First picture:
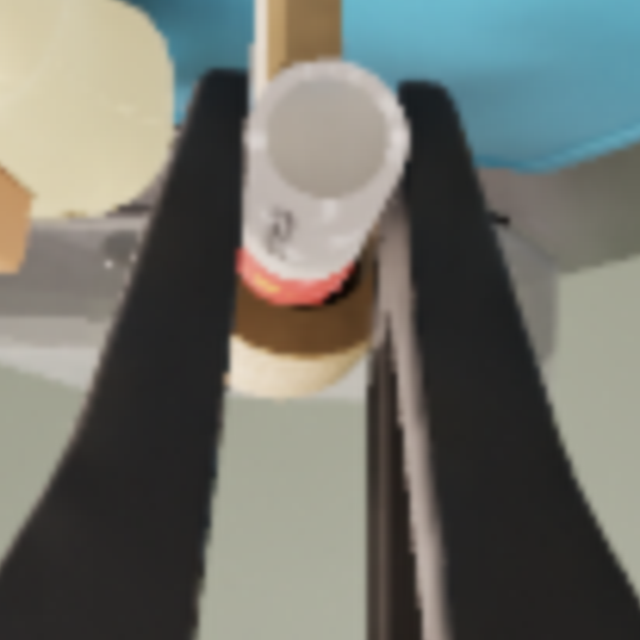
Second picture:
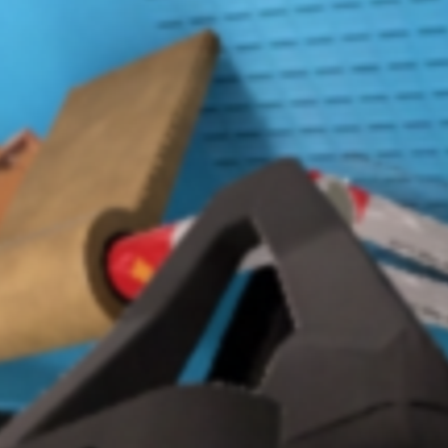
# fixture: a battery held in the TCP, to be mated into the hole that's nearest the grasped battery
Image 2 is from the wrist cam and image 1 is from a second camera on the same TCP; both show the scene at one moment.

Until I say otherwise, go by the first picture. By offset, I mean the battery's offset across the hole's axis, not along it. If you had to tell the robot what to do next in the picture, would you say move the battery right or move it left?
I'd say move it right.
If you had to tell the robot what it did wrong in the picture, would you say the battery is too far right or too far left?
I'd say it's too far left.
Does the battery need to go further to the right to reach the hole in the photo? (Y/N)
Y
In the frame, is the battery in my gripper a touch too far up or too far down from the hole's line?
down
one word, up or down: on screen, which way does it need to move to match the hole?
up
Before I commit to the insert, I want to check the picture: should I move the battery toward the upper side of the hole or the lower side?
Move it toward the upper side in the picture.
